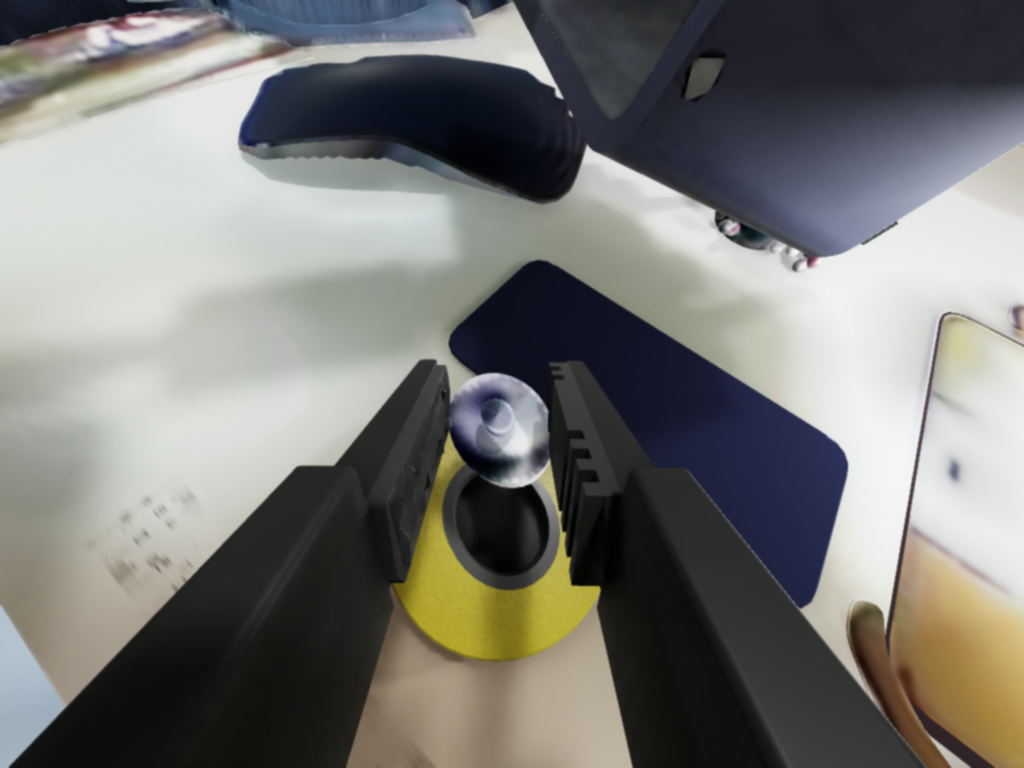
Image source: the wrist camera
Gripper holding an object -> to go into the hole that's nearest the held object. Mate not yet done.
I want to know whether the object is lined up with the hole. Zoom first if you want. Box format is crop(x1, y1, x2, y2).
crop(330, 340, 640, 650)
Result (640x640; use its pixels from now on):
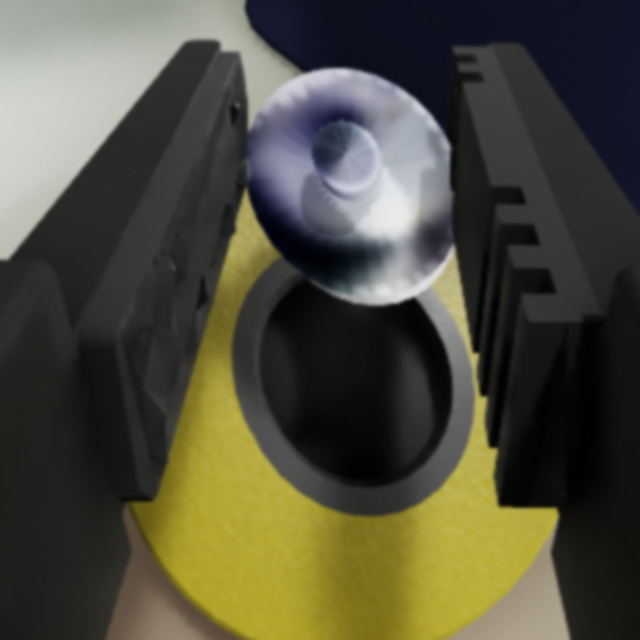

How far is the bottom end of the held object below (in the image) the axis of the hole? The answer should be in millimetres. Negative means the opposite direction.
-17

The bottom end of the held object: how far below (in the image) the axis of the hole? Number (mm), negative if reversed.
-17

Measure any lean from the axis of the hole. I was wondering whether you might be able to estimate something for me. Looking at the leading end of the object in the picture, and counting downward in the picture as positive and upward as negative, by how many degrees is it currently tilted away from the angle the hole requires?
-7°

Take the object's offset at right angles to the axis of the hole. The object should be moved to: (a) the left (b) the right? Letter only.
b

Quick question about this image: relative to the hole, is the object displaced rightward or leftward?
It's displaced leftward.

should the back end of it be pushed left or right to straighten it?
right
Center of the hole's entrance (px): (353, 367)
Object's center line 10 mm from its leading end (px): (356, 180)
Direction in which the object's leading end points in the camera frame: [0.00, 0.32, 0.95]

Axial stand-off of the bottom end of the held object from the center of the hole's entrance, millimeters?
Can't tell exactly when looking along the axis: roughly 16 to 27 mm. A side view would settle it.
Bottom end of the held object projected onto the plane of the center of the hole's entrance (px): (348, 245)
